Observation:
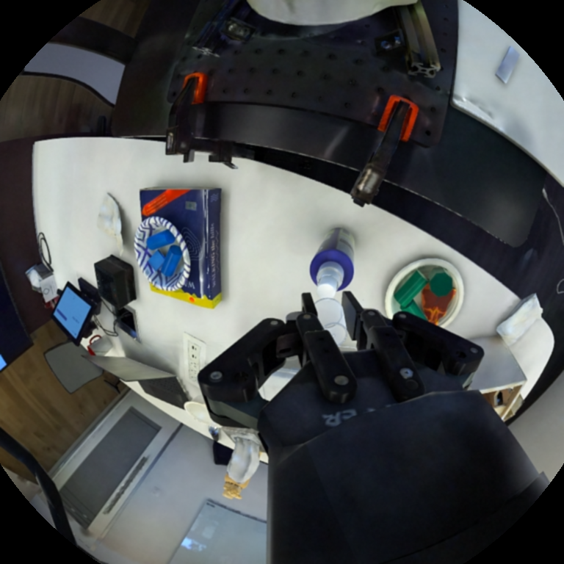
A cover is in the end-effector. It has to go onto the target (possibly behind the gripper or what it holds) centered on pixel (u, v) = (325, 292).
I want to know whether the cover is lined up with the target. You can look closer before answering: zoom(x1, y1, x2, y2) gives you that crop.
zoom(270, 240, 370, 340)
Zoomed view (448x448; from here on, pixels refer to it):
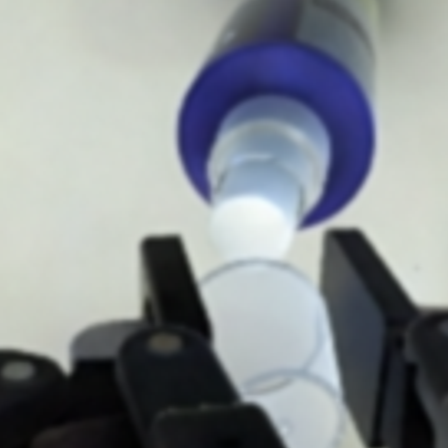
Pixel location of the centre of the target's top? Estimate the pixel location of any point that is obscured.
(248, 235)
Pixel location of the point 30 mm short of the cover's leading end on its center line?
(280, 423)
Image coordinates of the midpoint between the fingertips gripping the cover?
(247, 282)
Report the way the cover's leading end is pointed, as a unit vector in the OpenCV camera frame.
[0.03, -0.33, 0.94]
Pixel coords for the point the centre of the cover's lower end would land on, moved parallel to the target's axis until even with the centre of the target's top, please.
(276, 224)
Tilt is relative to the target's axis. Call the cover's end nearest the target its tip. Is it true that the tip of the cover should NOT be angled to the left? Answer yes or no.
yes
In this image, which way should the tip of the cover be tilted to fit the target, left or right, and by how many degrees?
Right, 14.2 degrees
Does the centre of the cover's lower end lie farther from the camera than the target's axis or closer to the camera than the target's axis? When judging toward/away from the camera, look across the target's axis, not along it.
Closer
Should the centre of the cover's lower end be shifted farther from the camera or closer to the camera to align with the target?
Farther
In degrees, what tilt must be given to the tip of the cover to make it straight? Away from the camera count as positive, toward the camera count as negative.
-8.1°
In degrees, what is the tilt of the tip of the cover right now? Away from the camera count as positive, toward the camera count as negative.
+8.1°
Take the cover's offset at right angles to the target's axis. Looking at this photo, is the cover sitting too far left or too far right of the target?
It's sitting too far right.
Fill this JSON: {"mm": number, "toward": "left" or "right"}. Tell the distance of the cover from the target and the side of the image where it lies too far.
{"mm": 4.9, "toward": "right"}
